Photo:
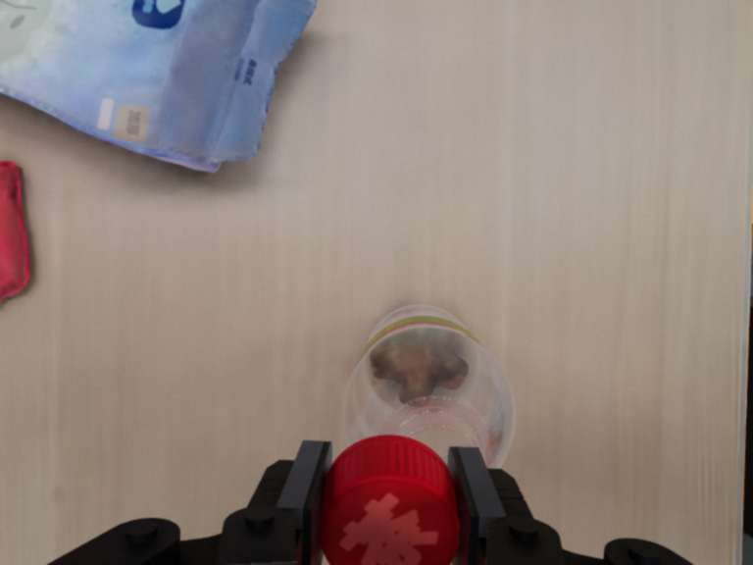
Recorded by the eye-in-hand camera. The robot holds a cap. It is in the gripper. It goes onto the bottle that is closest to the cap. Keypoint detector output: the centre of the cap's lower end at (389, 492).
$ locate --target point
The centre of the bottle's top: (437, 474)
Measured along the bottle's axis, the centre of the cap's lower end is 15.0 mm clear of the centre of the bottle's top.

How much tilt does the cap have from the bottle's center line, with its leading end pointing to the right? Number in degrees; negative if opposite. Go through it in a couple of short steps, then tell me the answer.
Leading end at (389, 492)
10 mm back along its center line: (388, 520)
If it were straight, that would be at (387, 509)
The difference has a component of 1.0 px to the right
At about 4.74 px/mm, that's 1.0 / 4.74 = 0.2 mm
Its back end leans asin(0.2 / 10) = 1° that way, so its leading end points to the left
Answer: -1
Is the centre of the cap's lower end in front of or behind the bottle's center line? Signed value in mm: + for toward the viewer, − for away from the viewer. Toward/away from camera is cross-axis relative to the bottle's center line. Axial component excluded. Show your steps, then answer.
Leading end at (389, 492), bottle at (437, 474)
Gap along the axis ≈ 15.0 mm
Pushed straight on, it lands at (391, 471)
Its miss has a component of 2.5 px toward the viewer
Scale that way ≈ 3.98 px/mm
Offset = 2.5 / 3.98 = 0.6 mm
Answer: 0.6
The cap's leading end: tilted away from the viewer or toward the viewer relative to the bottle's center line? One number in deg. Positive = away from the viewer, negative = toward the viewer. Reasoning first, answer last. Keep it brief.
If it were straight, the cap would be seen about 20° from end-on
It's seen about 33° from end-on
Its back end leans 33 - 20 = 13° away from the viewer, so its leading end points toward the viewer
Answer: -13
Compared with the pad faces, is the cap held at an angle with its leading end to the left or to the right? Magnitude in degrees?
0°
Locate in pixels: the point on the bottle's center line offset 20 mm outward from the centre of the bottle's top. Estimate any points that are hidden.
(441, 504)
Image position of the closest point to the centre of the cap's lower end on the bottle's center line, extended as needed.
(440, 495)
